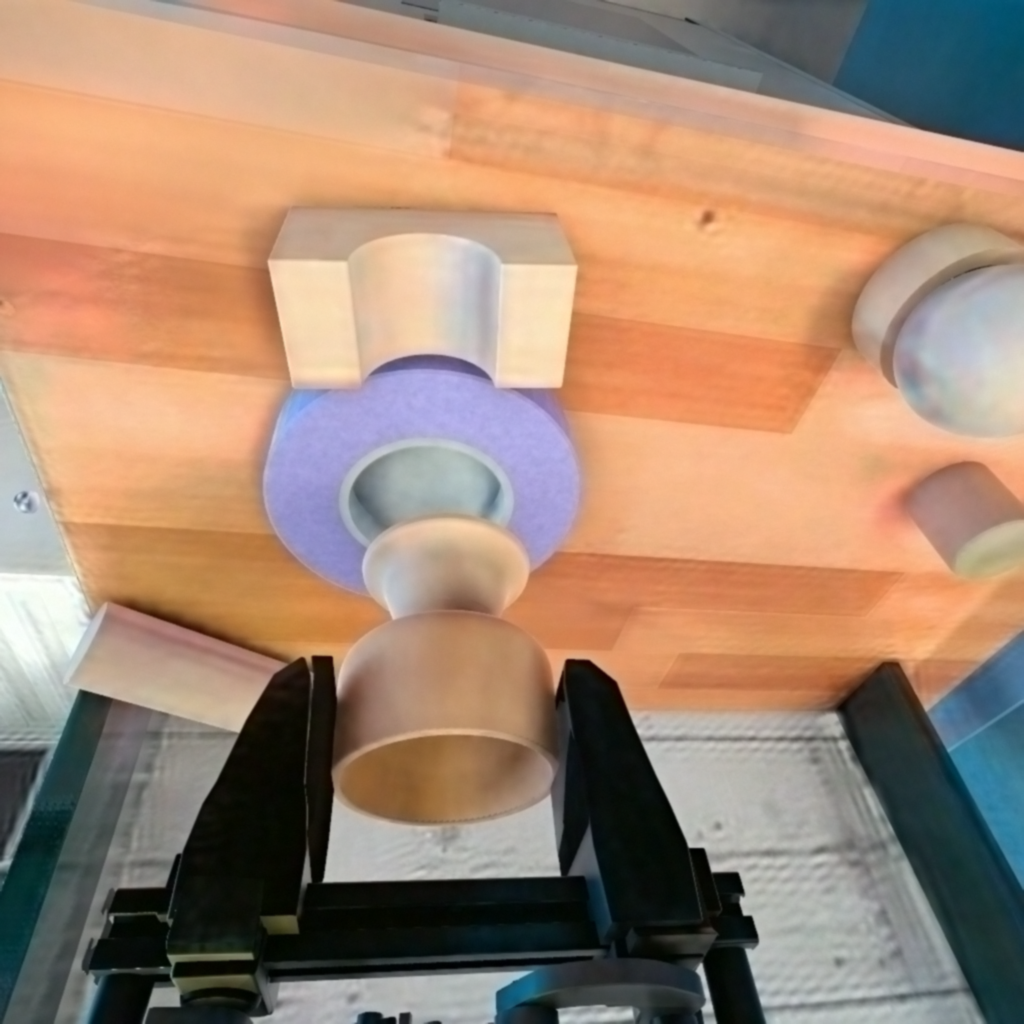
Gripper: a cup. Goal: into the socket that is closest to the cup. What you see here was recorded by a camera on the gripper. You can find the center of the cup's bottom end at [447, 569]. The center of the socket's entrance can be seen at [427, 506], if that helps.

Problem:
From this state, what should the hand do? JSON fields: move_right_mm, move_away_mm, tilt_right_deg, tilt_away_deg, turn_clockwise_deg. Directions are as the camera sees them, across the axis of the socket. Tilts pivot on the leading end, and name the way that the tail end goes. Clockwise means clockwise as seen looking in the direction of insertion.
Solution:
{"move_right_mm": -4.8, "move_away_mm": 1.8, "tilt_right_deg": 2, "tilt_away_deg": -1, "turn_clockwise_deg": 0}
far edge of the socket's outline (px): [429, 558]
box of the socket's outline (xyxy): [348, 445, 504, 558]
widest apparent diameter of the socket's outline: 156 px
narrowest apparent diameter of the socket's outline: 112 px
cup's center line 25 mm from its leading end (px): [447, 652]
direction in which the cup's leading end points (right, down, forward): [-0.07, -0.71, 0.70]
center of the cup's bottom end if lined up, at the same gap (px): [428, 574]
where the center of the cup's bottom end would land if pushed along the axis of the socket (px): [444, 501]
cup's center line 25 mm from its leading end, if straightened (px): [450, 651]
